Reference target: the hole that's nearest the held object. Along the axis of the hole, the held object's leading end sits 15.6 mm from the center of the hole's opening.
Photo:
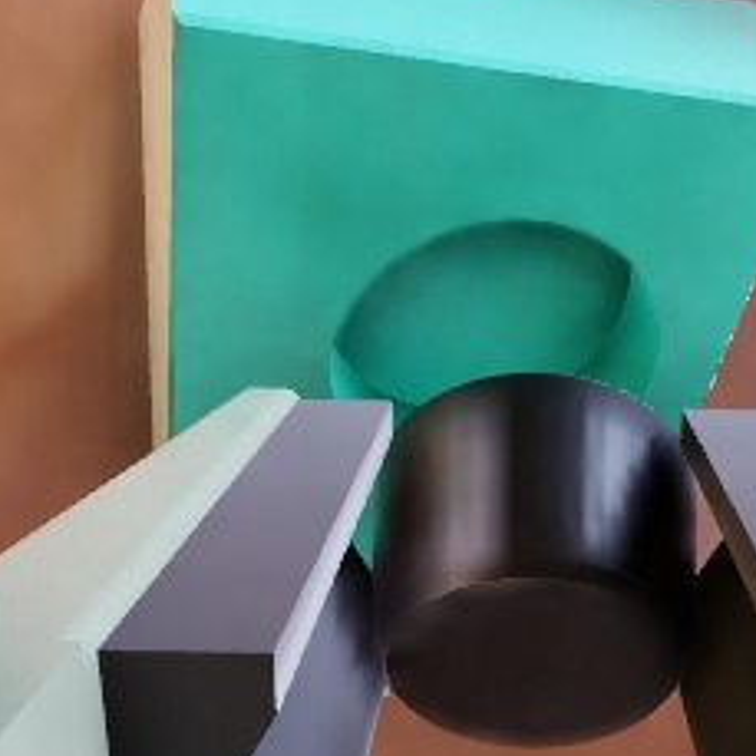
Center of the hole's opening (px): [499, 364]
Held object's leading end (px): [535, 492]
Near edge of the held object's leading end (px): [502, 369]
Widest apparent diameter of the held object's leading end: 324 px
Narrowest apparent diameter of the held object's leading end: 226 px
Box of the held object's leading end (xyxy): [372, 368, 696, 594]
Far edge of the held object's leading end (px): [562, 593]
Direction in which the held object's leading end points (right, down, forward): [-0.02, -0.76, 0.65]
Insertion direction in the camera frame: [-0.22, -0.74, 0.64]
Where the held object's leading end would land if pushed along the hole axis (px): [504, 380]
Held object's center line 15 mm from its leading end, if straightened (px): [571, 622]

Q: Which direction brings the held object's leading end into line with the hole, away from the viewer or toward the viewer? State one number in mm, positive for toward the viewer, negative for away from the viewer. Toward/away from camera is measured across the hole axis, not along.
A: 2.1

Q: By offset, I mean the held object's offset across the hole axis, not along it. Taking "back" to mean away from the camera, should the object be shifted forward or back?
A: forward

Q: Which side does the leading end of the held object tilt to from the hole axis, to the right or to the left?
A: Right

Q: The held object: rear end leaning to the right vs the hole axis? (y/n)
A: No
